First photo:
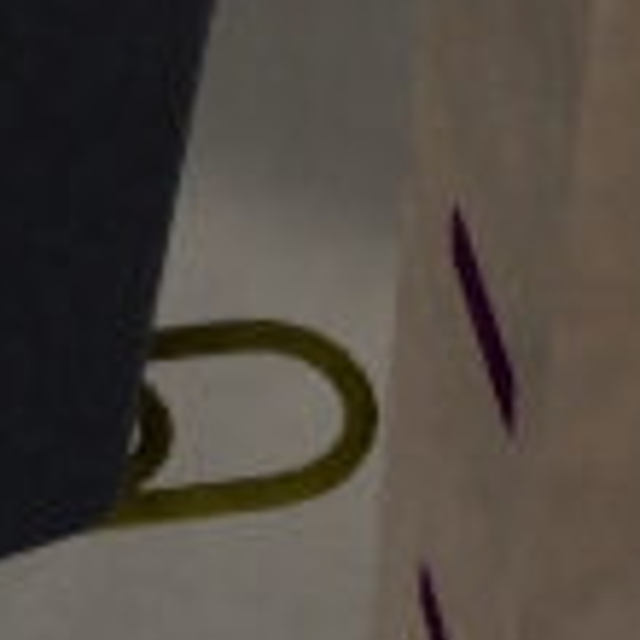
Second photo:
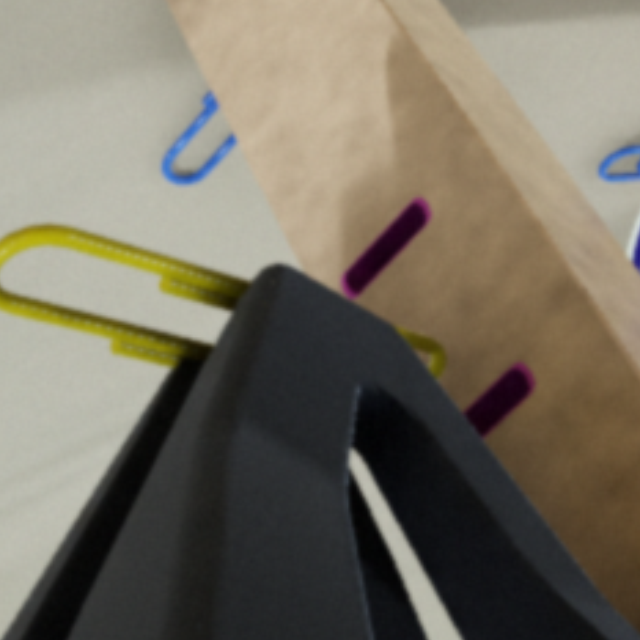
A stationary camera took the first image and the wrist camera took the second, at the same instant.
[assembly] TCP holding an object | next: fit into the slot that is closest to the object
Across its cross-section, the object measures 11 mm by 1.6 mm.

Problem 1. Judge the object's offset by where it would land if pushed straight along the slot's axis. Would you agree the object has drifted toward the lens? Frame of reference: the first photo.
No
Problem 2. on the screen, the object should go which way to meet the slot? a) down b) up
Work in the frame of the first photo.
b
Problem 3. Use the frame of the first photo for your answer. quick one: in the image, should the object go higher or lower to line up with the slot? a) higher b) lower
a
